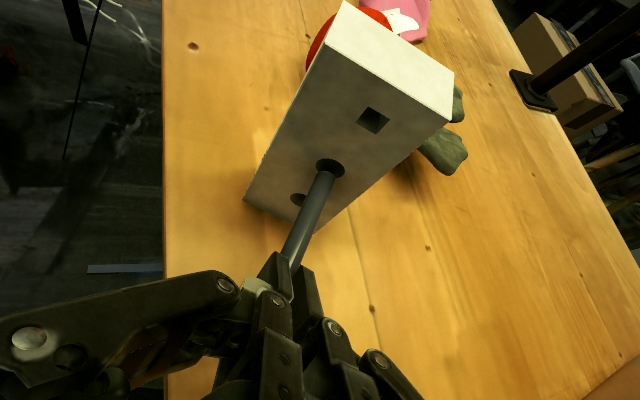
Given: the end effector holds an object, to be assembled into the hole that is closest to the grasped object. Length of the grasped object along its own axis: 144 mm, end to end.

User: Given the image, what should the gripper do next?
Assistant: Swing the object's rear end 5 deg to the right and 3 deg nearer to the camera, pivoting on its leading end. Shift the object 3.3 mm nearer to the camera. Then guide it straight in.
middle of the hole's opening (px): (330, 168)
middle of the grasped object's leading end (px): (327, 175)
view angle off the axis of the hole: 52 deg
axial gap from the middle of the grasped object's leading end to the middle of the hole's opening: 2.5 mm
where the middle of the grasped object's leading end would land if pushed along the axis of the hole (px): (328, 171)
